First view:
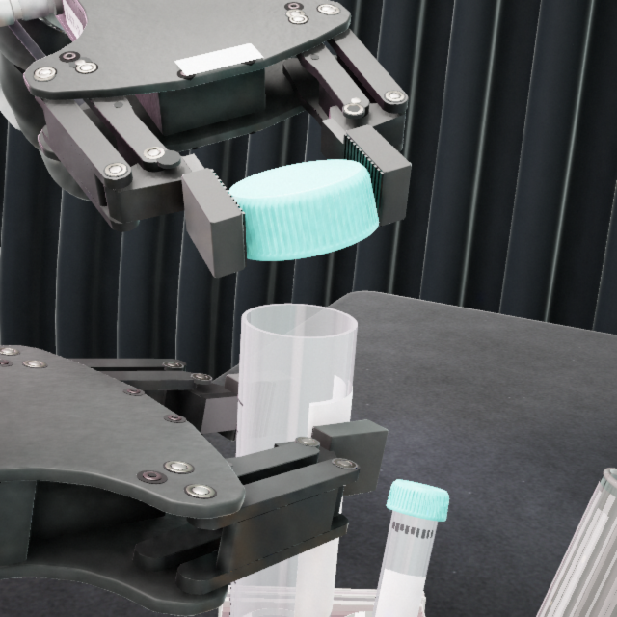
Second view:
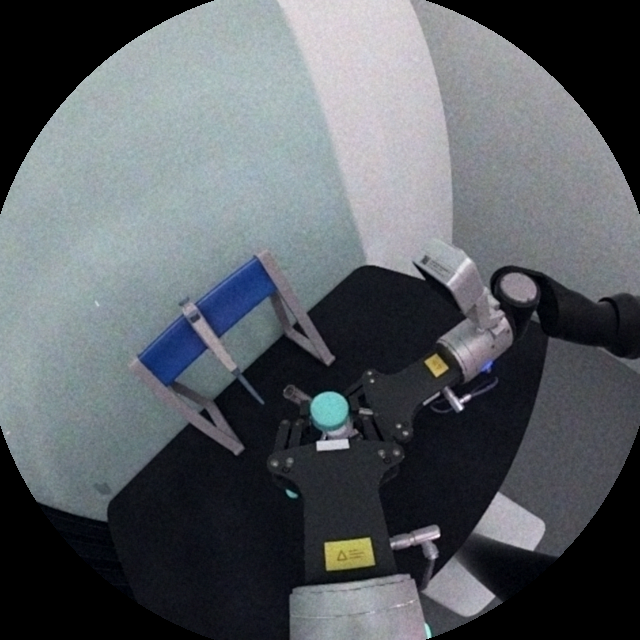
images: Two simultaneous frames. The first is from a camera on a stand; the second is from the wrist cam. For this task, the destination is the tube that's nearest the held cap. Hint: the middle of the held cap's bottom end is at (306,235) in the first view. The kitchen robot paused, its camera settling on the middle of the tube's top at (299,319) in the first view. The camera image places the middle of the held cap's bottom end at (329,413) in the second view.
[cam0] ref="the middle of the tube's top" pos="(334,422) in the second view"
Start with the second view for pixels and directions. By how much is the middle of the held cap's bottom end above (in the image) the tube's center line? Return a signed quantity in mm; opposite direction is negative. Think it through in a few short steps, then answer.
Bottom at (329,413), tube at (334,422)
Gap along the axis ≈ 21.1 mm
Pushed straight on, it lands at (334,421)
Its miss has a component of 1.6 px up in the image
Scale that way ≈ 0.94 px/mm
Offset = 1.6 / 0.94 = 1.7 mm
Answer: 1.7
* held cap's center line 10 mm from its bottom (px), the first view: (298,194)
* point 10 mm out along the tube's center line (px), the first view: (302,279)
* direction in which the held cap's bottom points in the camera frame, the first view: [0.18, 0.92, 0.35]
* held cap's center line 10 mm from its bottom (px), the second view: (329,410)
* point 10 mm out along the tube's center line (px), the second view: (331,419)
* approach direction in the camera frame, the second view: [0.28, 0.67, 0.68]
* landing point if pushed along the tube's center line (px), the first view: (301,321)
